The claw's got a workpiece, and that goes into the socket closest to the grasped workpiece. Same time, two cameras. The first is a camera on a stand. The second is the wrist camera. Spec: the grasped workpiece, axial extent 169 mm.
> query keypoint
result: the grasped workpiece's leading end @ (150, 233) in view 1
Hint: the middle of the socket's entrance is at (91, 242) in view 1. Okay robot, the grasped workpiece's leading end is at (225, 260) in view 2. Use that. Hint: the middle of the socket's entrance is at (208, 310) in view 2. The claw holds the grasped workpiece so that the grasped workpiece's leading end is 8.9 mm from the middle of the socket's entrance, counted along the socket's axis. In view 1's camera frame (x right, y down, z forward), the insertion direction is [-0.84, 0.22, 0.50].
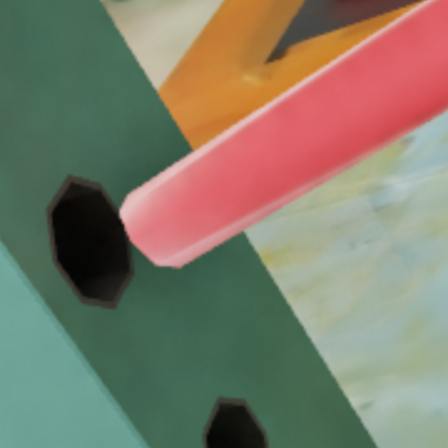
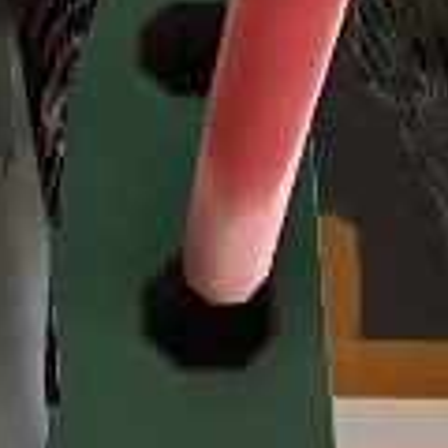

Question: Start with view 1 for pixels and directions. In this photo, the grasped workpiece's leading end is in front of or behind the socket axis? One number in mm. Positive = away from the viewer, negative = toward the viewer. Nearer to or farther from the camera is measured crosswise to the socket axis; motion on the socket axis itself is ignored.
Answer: -1.4
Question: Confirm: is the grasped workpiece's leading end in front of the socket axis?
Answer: yes
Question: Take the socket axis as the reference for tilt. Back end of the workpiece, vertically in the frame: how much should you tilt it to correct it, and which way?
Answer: 14°, down
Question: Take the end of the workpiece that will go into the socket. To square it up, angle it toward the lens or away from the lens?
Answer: Toward the lens
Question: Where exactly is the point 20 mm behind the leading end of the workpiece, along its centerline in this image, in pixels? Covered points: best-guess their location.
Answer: (278, 148)
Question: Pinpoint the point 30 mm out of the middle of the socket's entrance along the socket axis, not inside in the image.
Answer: (321, 179)
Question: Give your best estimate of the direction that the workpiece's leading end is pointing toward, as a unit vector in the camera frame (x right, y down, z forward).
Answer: [-0.68, 0.43, 0.59]
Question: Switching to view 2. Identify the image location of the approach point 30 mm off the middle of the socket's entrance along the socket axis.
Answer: (213, 132)
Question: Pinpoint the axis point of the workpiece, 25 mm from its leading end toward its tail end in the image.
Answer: (228, 173)
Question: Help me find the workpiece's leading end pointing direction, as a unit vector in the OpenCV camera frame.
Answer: [-0.05, 0.51, 0.86]
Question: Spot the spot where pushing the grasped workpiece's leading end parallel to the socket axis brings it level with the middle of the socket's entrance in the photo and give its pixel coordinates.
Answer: (223, 310)
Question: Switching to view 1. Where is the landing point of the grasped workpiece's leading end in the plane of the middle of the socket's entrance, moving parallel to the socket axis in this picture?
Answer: (86, 250)
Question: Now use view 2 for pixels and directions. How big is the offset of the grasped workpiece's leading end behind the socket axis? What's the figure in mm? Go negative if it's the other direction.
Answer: 0.0
